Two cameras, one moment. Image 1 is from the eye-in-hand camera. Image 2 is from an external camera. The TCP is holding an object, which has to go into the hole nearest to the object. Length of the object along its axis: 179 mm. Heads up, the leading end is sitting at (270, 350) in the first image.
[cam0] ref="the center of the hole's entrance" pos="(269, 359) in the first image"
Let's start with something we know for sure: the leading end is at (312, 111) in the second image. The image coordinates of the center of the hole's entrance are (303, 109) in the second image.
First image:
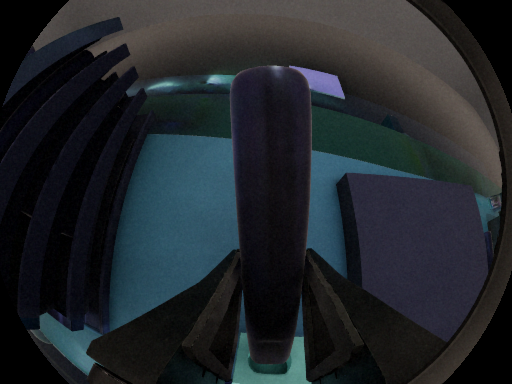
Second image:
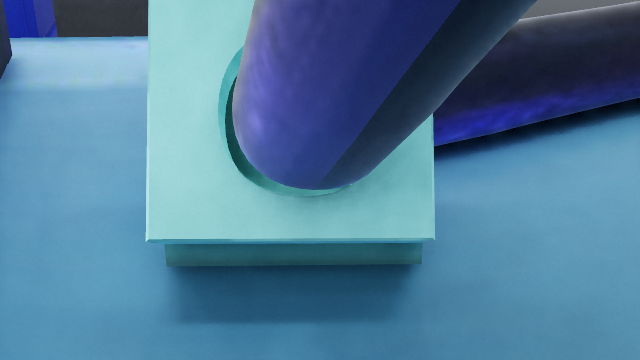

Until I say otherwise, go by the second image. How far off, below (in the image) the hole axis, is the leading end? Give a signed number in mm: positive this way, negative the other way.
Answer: 2.4

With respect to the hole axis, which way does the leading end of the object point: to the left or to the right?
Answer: left

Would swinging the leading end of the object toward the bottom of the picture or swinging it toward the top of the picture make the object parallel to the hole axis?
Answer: up

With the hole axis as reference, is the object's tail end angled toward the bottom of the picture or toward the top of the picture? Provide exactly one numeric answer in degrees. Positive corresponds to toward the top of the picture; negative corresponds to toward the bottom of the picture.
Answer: 6

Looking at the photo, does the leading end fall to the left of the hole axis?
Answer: no

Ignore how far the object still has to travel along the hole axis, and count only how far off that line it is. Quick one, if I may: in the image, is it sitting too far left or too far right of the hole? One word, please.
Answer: right
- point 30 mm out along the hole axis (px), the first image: (277, 341)
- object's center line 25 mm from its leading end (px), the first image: (270, 336)
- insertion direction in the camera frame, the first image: [-0.13, 0.98, 0.16]
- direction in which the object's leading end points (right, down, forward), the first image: [0.03, 0.97, 0.25]
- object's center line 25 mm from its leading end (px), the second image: (333, 74)
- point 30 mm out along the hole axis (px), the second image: (301, 82)
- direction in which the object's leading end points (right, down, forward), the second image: [-0.16, 0.20, 0.97]
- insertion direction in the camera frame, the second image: [0.00, 0.09, 1.00]
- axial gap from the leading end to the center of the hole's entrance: 11.3 mm
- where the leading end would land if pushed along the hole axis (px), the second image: (312, 120)
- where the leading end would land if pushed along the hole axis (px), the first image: (267, 356)

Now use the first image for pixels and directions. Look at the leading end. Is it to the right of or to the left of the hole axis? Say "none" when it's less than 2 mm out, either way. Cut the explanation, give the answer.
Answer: left

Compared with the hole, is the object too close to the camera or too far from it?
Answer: Too far

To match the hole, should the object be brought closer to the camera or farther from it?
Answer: Closer
